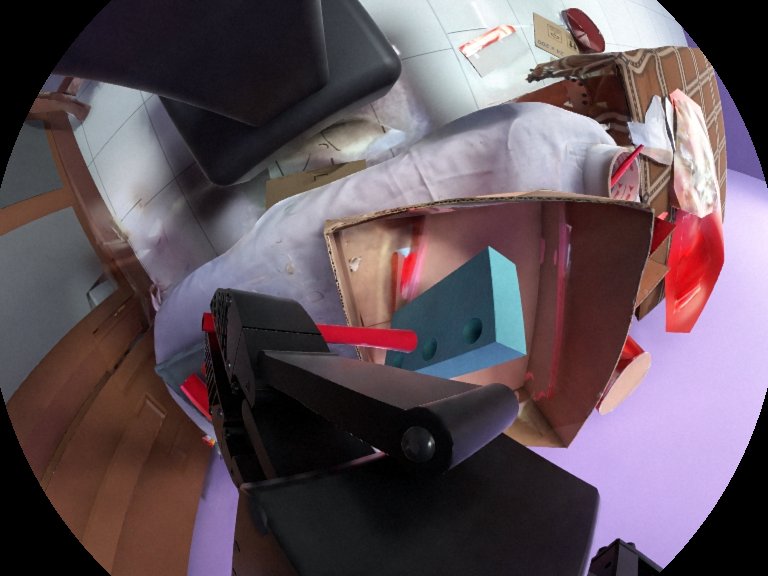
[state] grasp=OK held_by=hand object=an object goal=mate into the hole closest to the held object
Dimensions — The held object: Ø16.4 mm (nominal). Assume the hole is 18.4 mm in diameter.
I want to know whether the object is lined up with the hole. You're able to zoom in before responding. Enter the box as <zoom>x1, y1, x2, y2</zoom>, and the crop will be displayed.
<zoom>340, 280, 470, 410</zoom>
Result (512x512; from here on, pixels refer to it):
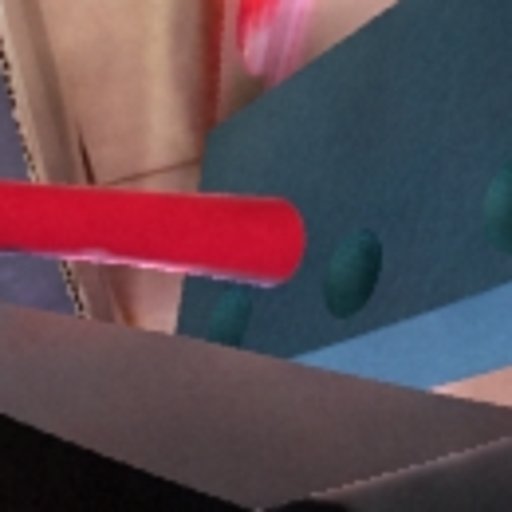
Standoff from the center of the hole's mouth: 2.0 cm

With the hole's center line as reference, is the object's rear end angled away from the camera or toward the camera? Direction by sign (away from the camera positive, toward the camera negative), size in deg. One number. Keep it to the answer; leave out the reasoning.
-18

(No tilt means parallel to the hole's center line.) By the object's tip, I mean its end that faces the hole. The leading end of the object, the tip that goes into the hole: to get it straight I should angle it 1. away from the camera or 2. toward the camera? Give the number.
2

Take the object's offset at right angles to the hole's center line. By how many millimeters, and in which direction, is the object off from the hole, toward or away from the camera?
2 mm toward the camera

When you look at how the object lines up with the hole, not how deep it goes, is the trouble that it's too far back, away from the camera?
No
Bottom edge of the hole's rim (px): (335, 317)
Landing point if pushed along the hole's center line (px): (358, 273)
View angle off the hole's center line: 57°
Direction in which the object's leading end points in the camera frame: [0.76, 0.17, 0.62]
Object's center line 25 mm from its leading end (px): (168, 235)
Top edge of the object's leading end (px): (281, 198)
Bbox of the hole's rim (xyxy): [324, 228, 382, 318]
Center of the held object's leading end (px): (272, 241)
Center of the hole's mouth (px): (352, 273)

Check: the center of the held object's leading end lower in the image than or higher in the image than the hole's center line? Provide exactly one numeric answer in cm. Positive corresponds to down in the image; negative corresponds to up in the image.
0.0
